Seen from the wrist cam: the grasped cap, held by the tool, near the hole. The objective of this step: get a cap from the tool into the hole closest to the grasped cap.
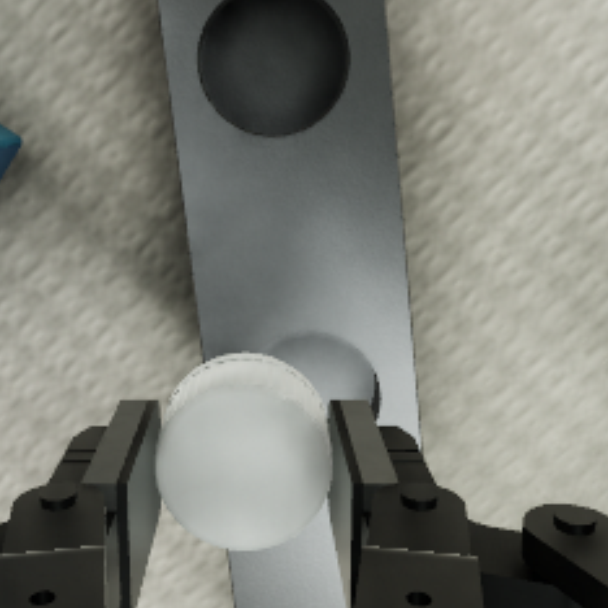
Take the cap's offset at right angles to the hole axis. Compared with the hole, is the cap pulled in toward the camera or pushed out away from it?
Pulled in
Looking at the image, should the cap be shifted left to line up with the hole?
No
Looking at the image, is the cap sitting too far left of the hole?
Yes
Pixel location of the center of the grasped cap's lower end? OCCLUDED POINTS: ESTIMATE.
(245, 432)
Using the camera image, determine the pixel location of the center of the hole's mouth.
(309, 400)
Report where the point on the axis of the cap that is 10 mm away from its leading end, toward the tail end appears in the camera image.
(244, 452)
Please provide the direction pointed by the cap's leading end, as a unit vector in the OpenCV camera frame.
[0.02, -0.16, 0.99]
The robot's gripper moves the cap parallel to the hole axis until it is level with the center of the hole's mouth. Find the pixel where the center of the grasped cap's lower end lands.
(247, 379)
